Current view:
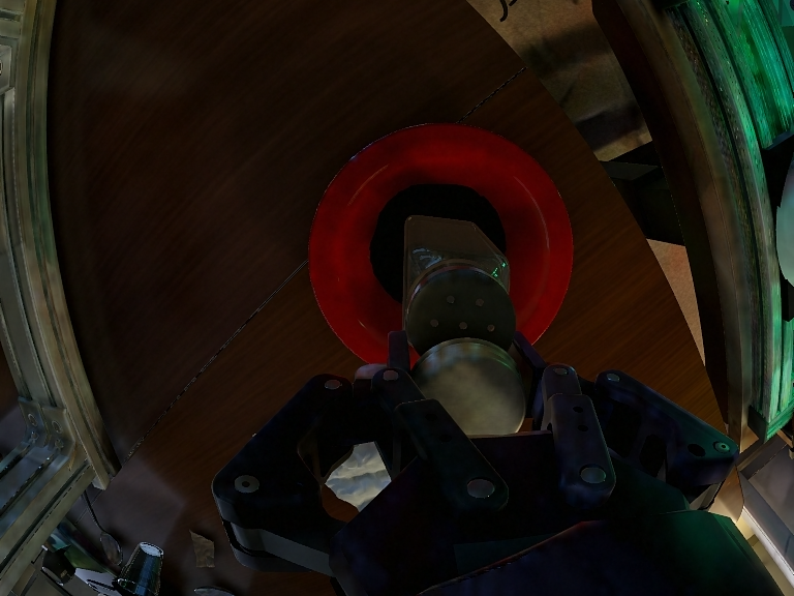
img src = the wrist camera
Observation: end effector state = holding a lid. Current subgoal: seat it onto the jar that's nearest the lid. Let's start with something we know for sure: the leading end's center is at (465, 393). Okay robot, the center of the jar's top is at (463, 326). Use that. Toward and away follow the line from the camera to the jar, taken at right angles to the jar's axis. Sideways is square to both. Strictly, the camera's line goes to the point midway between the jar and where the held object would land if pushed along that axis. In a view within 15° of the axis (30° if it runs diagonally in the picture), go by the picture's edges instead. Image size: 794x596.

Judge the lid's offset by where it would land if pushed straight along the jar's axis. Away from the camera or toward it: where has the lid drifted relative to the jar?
Away from it

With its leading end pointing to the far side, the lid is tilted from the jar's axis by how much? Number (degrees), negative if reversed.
0
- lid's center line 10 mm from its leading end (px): (470, 408)
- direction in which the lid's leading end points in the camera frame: [-0.02, -0.31, 0.95]
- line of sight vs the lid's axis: 34°

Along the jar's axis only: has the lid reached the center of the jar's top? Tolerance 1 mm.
no
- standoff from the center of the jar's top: 5.6 mm
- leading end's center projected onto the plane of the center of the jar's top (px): (463, 386)
